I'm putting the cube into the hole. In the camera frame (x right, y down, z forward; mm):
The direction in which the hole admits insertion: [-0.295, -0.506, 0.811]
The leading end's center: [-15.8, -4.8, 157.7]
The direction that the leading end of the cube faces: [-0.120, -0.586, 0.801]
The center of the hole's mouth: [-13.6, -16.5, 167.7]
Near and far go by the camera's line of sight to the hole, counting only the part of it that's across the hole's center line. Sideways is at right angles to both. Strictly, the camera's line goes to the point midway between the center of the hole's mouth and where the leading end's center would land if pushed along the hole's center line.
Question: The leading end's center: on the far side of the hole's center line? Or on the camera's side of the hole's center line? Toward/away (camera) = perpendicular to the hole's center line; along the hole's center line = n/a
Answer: Far side
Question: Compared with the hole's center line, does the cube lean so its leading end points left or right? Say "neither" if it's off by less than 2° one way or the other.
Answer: Right
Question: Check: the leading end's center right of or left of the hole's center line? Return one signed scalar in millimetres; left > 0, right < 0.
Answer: +7.6
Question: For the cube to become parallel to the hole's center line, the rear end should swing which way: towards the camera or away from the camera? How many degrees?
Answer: 0°
